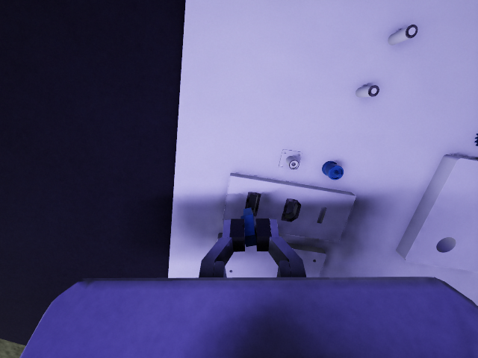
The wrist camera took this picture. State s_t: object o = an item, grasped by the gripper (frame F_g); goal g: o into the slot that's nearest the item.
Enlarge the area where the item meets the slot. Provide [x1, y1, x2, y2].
[190, 170, 290, 270]
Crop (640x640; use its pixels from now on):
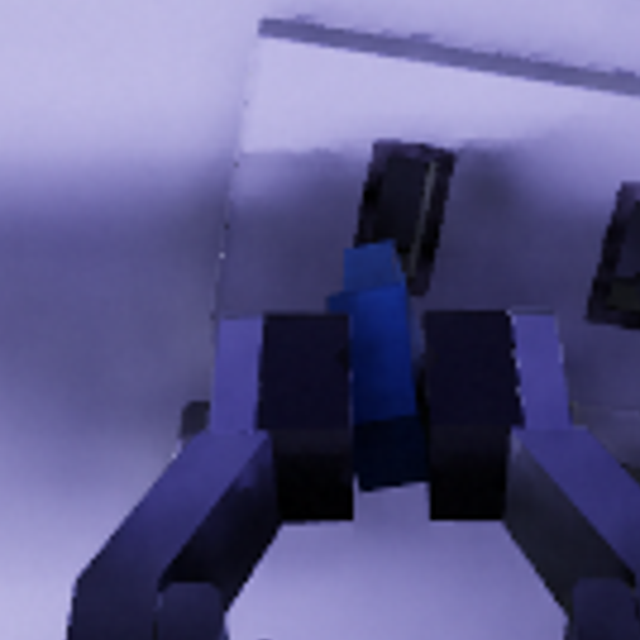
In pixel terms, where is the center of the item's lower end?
(385, 303)
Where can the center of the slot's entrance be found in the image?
(400, 219)
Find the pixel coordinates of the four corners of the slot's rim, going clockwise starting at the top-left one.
(387, 153), (439, 162), (413, 282), (363, 274)
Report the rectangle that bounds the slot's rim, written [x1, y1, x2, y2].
[363, 153, 439, 282]
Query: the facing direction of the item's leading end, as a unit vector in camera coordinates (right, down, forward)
[0.04, -0.45, 0.89]
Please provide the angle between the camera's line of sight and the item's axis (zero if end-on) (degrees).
37.0°
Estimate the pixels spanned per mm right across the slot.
6.9
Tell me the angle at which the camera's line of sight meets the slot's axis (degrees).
26.6°
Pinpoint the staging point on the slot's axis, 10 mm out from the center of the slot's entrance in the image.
(403, 251)
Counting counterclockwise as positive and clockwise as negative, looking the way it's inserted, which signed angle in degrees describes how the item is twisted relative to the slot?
24.2°
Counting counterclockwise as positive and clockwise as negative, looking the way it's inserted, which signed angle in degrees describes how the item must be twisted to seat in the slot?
-24.2°
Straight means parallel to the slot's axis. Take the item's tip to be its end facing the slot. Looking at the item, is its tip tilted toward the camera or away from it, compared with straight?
toward
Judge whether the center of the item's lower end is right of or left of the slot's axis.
left
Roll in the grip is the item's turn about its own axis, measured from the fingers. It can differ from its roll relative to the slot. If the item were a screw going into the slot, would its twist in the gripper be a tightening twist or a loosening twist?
It would be a loosening twist of 12.8 degrees.
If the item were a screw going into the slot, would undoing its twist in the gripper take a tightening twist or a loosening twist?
It would take a tightening twist of 12.8 degrees.
